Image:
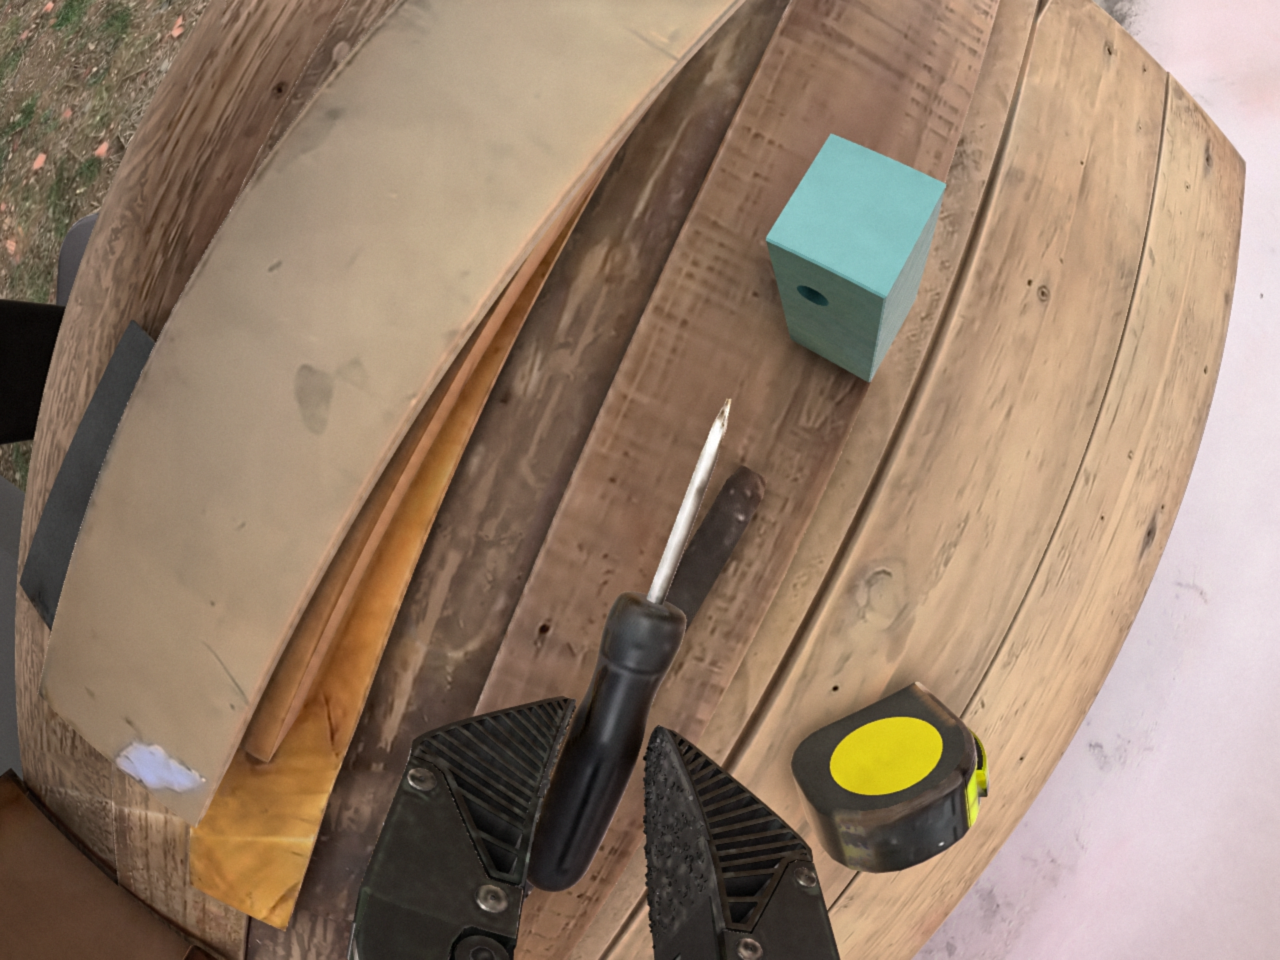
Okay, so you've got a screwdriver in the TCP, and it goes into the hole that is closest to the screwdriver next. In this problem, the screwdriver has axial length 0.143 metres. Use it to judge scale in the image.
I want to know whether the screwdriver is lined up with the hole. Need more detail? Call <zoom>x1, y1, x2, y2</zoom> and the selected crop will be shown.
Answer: <zoom>590, 240, 940, 590</zoom>
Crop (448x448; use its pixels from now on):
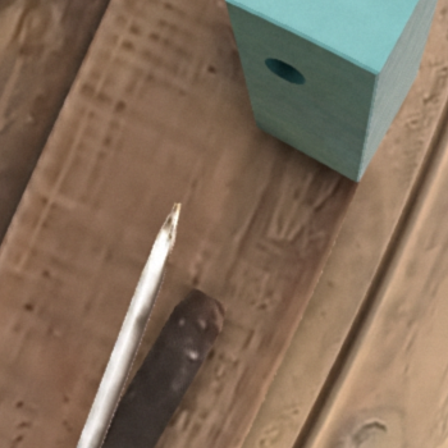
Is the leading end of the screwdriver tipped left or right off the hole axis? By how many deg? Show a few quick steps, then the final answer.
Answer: Leading end at (178, 203)
30 mm back along its center line: (123, 352)
If it were straight, that would be at (95, 338)
The difference has a component of 30.8 px right
At about 5.31 px/mm, that's 30.8 / 5.31 = 5.8 mm
Its tail end leans asin(5.8 / 30) = 11° that way, so its leading end points left
Final answer: Left, 11 degrees
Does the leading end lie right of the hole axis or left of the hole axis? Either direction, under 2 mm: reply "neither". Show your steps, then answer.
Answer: Leading end at (178, 203), hole at (285, 71)
Gap along the axis ≈ 34.0 mm
Pushed straight in, it lands at (266, 56)
Its miss has a component of 23.4 px left
Scale that way ≈ 5.13 px/mm
Offset = 23.4 / 5.13 = 4.6 mm
Final answer: Left
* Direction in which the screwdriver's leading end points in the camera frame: [0.35, -0.94, -0.01]
